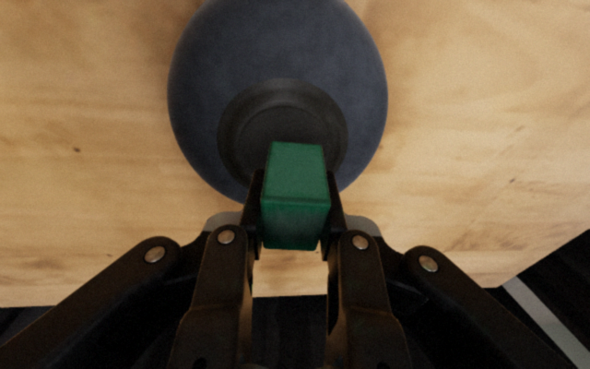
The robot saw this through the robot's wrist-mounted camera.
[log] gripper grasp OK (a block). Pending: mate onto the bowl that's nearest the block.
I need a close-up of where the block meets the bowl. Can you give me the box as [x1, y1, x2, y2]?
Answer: [120, 50, 360, 290]
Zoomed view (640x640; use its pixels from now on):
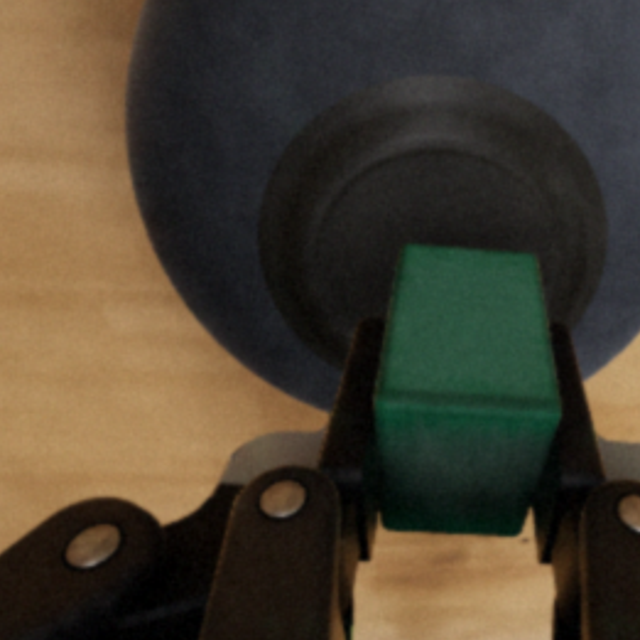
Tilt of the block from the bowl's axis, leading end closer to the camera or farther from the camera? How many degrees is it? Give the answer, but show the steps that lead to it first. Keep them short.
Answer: If it were straight, the block would be seen about 34° from end-on
It's seen about 40° from end-on
Its tail end leans 40 - 34 = 6° farther from the camera, so its leading end points closer to the camera
Final answer: 6° closer
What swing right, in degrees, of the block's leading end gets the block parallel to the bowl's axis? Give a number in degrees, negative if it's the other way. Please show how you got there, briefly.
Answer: Leading end at (462, 318)
30 mm back along its center line: (460, 435)
If it were straight, that would be at (476, 422)
The difference has a component of 17.3 px left
At about 6.06 px/mm, that's 17.3 / 6.06 = 2.9 mm
Its tail end leans asin(2.9 / 30) = 6° that way, so its leading end points right
Final answer: -6
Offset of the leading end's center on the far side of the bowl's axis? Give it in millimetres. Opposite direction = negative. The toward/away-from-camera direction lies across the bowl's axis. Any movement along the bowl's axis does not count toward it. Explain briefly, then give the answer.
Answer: Leading end at (462, 318), bowl at (438, 272)
Gap along the axis ≈ 16.3 mm
Pushed straight on, it lands at (456, 279)
Its miss has a component of 8.6 px farther from the camera
Scale that way ≈ 3.84 px/mm
Offset = 8.6 / 3.84 = 2.2 mm
Final answer: 2.2
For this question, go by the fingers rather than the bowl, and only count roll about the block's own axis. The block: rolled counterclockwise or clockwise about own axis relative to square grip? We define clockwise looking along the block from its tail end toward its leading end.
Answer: clockwise
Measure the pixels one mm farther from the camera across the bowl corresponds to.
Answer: 3.9
